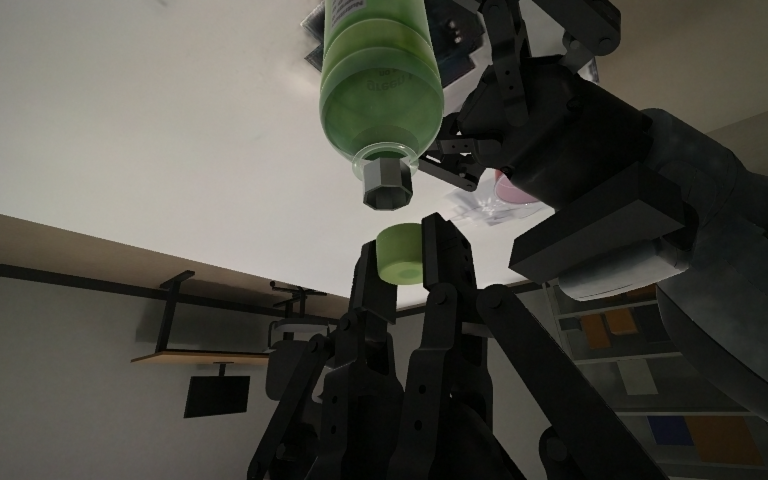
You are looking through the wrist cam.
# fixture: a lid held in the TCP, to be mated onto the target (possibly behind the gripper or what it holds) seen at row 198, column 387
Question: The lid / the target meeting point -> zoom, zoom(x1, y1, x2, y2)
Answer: zoom(330, 150, 490, 310)
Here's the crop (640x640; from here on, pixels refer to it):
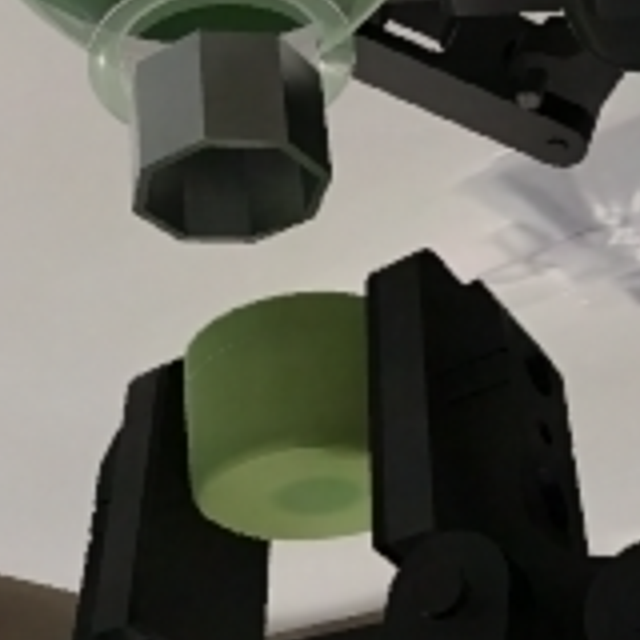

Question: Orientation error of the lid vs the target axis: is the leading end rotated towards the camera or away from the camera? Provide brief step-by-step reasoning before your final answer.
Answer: Leading end at (305, 358)
10 mm back along its center line: (312, 433)
If it were straight, that would be at (313, 436)
The difference has a component of 2.9 px towards the camera
At about 3.12 px/mm, that's 2.9 / 3.12 = 0.9 mm
Its back end leans asin(0.9 / 10) = 5° that way, so its leading end points away from the camera
So: Away

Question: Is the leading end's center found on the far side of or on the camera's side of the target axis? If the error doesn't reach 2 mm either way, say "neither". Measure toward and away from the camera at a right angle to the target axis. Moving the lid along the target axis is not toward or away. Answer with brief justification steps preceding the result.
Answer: Leading end at (305, 358), target at (230, 194)
Gap along the axis ≈ 16.3 mm
Pushed straight on, it lands at (294, 239)
Its miss has a component of 49.9 px away from the camera
Scale that way ≈ 4.28 px/mm
Offset = 49.9 / 4.28 = 11.7 mm
So: Far side

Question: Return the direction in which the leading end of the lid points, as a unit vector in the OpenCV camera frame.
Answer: [-0.04, -0.86, 0.50]

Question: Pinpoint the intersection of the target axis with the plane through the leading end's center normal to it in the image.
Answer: (239, 319)
